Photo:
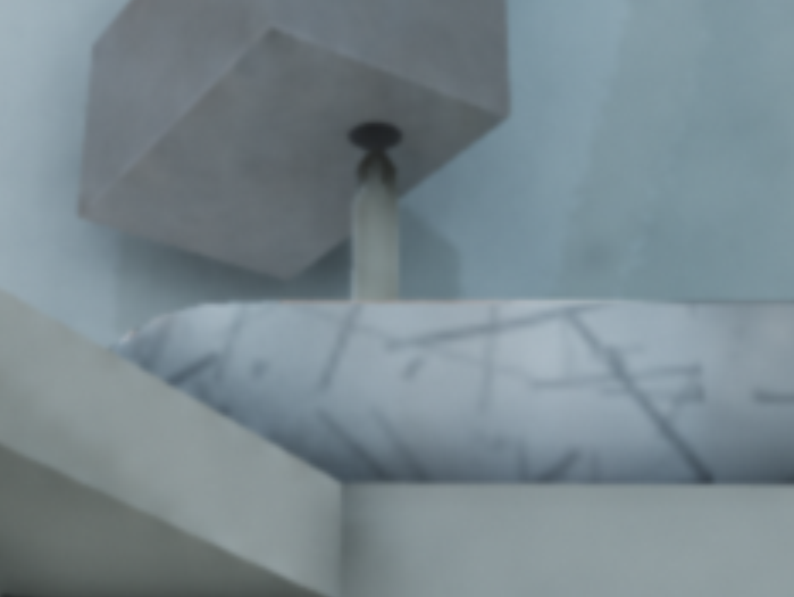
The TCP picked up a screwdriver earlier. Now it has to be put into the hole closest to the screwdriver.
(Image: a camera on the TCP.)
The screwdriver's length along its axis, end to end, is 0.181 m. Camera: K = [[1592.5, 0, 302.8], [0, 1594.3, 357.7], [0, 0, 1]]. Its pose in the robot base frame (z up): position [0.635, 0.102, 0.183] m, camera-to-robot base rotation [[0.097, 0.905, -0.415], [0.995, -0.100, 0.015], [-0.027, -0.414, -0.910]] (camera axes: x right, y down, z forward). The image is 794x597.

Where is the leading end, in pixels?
[376, 150]

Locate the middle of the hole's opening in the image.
[375, 136]

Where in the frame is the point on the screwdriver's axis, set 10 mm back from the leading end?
[375, 223]

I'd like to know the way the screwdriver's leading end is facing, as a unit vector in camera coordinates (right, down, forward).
[0.03, -0.90, 0.44]

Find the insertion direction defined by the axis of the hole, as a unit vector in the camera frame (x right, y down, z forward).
[0.02, -0.91, 0.41]

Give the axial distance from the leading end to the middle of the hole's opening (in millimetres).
2.1

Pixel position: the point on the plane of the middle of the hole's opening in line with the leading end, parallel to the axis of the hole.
[376, 135]

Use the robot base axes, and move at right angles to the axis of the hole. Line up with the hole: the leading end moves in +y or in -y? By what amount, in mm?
0.1 mm -y

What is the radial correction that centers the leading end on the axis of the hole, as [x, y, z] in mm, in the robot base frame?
[0.0, -0.1, -0.3]

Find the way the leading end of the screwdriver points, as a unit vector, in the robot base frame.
[-0.99, 0.12, -0.03]

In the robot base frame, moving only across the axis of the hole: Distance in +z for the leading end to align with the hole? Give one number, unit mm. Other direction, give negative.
-0.3
